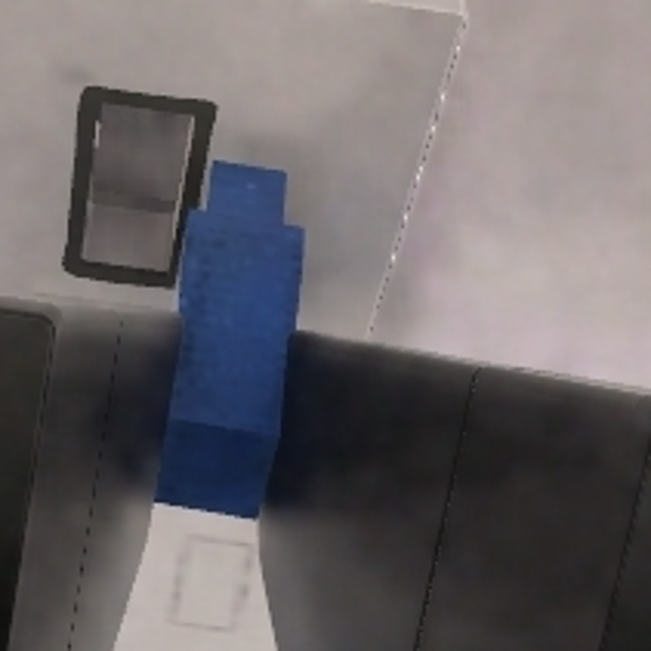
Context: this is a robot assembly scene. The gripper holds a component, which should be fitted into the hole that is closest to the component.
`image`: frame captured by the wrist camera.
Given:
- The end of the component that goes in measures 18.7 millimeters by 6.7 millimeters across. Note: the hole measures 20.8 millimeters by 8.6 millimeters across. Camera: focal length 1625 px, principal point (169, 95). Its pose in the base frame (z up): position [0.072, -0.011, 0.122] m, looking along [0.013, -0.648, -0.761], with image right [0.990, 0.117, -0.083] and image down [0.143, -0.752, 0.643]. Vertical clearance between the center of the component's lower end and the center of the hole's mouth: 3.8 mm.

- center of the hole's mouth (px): (135, 193)
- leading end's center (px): (232, 246)
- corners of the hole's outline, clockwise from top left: (98, 101), (196, 115), (168, 278), (79, 265)
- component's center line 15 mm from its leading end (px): (222, 365)
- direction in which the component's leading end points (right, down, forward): [0.08, -0.58, 0.81]
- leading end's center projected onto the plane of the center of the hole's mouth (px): (234, 216)

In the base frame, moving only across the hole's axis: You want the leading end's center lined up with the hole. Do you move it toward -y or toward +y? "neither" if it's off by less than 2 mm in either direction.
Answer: neither

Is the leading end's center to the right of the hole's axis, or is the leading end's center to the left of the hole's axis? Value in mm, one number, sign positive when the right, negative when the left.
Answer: 9.2

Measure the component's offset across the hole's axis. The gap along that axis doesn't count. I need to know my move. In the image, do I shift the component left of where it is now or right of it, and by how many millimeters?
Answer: Left of it, 9.2 mm

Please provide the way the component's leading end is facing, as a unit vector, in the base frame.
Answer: [0.01, -0.08, -1.00]

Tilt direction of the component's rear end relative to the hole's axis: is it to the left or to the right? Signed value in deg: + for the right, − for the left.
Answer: 0

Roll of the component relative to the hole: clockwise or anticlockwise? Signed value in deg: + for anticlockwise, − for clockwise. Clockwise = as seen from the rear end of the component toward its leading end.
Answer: -1

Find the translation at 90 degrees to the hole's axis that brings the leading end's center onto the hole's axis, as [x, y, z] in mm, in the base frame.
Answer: [-9.3, 1.1, 0.0]

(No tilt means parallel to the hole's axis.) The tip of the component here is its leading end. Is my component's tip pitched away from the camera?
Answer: Yes.

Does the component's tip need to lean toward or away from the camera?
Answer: It needs to lean toward the camera.

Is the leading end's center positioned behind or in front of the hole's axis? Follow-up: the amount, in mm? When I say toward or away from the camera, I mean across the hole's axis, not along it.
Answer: 1.5 mm behind

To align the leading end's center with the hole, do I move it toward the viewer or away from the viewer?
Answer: toward

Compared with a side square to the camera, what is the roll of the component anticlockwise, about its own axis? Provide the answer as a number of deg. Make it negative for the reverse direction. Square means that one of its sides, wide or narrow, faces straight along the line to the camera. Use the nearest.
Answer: -6
